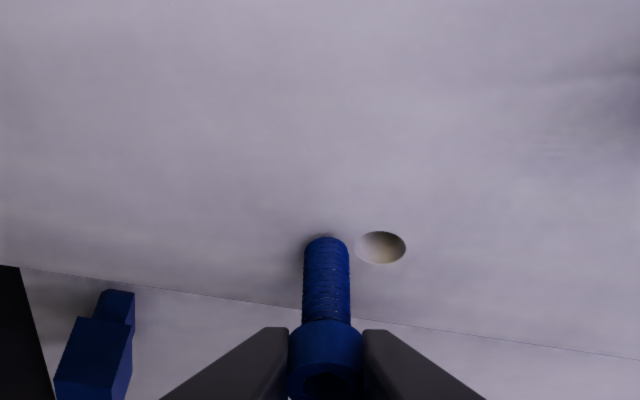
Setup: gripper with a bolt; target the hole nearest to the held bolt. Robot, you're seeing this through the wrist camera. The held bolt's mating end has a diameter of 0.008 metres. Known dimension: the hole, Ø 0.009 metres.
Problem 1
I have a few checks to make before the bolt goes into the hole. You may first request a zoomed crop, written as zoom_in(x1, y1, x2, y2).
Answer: zoom_in(220, 150, 470, 400)
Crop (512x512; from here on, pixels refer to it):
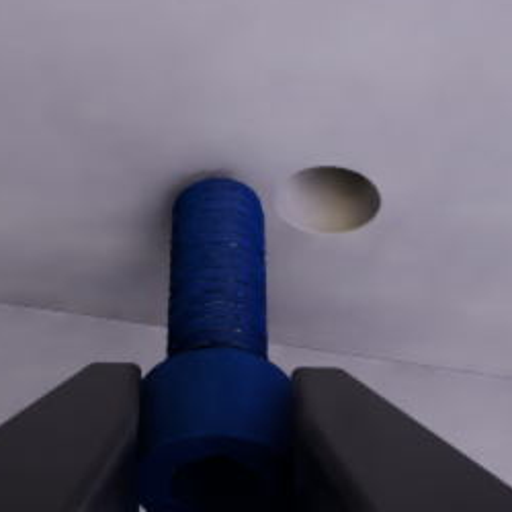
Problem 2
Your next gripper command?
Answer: Swing the bolt's tail end 4° to the left and 5° further from the camera, pivoting on its leading end. Move the bolt 0.95 cm to the right. Then slide it straight in.
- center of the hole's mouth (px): (327, 201)
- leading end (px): (218, 211)
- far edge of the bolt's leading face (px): (217, 243)
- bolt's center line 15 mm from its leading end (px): (217, 344)
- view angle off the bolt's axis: 45°
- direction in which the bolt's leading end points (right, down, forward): [0.01, -0.65, 0.76]
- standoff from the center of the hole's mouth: 0.19 cm
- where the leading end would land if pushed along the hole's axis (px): (220, 194)
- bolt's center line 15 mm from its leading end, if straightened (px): (204, 353)
